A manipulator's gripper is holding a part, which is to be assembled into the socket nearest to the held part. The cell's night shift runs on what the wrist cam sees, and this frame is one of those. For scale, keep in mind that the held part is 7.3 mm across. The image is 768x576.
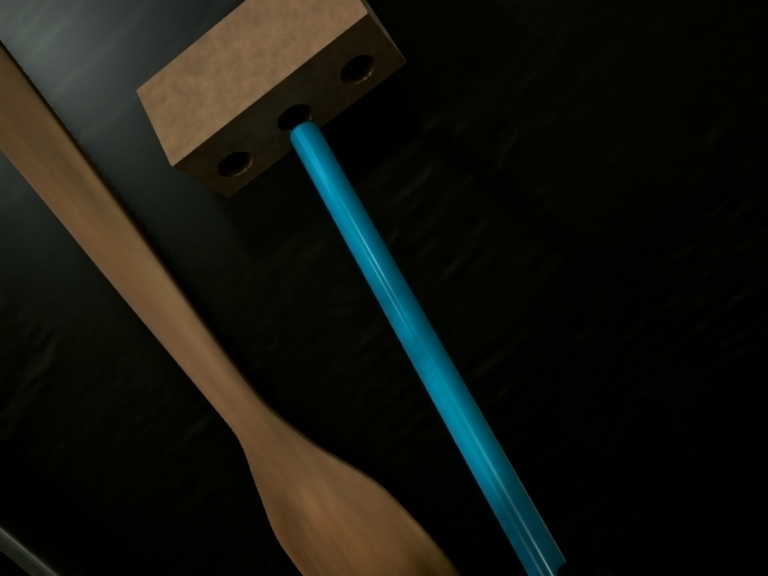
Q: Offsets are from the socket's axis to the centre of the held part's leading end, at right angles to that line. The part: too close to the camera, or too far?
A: Too far
